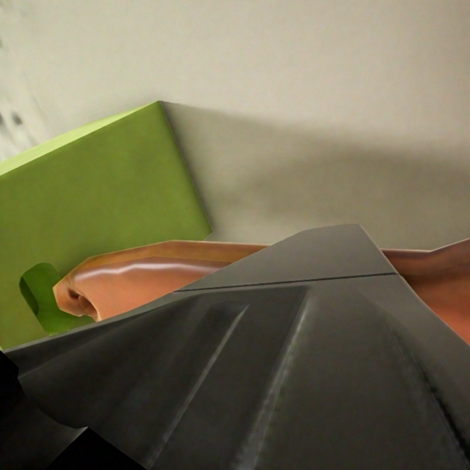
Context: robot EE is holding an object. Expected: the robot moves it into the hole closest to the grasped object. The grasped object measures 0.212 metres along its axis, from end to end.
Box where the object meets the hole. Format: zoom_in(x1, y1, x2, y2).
zoom_in(0, 180, 240, 420)
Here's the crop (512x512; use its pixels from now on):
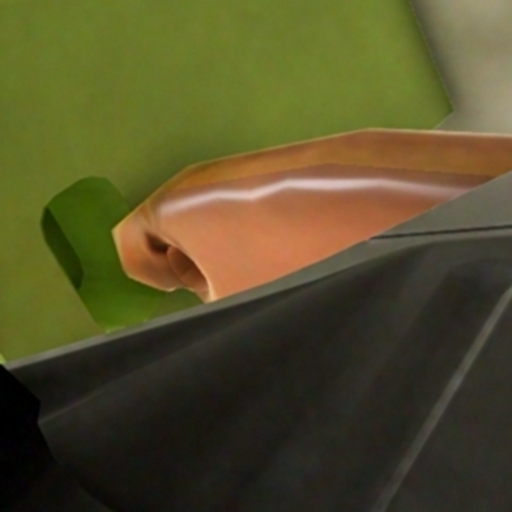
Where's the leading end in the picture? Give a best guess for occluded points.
(127, 234)
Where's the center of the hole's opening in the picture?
(107, 255)
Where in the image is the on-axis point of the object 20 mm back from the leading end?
(211, 240)
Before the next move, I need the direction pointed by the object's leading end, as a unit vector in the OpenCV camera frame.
[-0.79, 0.03, 0.61]
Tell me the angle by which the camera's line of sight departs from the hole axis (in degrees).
30 degrees
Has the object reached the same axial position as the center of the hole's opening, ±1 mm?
Yes
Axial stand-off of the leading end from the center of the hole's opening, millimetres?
0 mm
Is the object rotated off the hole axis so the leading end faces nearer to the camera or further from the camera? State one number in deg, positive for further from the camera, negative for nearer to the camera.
-1
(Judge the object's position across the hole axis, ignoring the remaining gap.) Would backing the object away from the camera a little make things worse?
Yes
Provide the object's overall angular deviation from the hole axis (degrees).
1 degree
